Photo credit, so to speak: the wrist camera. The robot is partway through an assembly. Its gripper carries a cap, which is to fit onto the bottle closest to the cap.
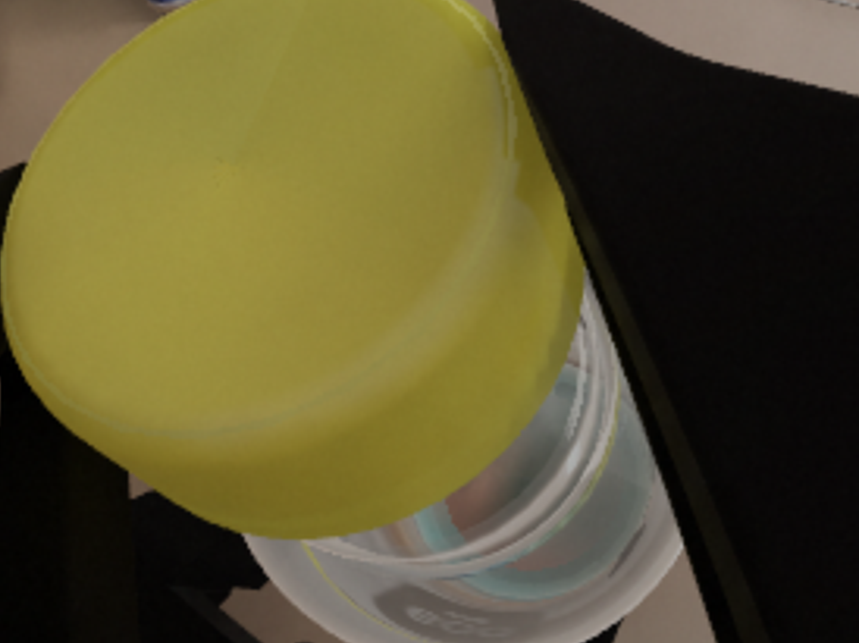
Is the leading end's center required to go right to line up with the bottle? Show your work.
Leading end at (331, 295), bottle at (390, 359)
Gap along the axis ≈ 12.2 mm
Pushed straight on, it lands at (364, 323)
Its miss has a component of 25.7 px left
Scale that way ≈ 10.77 px/mm
Offset = 25.7 / 10.77 = 2.4 mm
=> Yes
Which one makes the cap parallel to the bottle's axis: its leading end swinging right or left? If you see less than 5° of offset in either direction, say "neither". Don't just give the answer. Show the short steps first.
Leading end at (331, 295)
10 mm back along its center line: (281, 231)
If it were straight, that would be at (297, 265)
The difference has a component of 17.5 px left
At about 13.18 px/mm, that's 17.5 / 13.18 = 1.3 mm
Its back end leans asin(1.3 / 10) = 7° that way, so its leading end points right
=> Left
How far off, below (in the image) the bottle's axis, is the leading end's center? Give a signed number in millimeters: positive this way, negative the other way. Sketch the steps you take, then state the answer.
Leading end at (331, 295), bottle at (390, 359)
Gap along the axis ≈ 12.2 mm
Pushed straight on, it lands at (364, 323)
Its miss has a component of 36.8 px toward the top of the picture
Scale that way ≈ 10.7 px/mm
Offset = 36.8 / 10.7 = 3.4 mm
=> -3.4
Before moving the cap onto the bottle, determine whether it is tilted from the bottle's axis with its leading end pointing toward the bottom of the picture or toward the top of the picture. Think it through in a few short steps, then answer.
Leading end at (331, 295)
10 mm back along its center line: (281, 231)
If it were straight, that would be at (297, 265)
The difference has a component of 37.3 px toward the top of the picture
At about 13.14 px/mm, that's 37.3 / 13.14 = 2.8 mm
Its back end leans asin(2.8 / 10) = 16° that way, so its leading end points toward the bottom of the picture
=> Down
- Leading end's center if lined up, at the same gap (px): (360, 335)
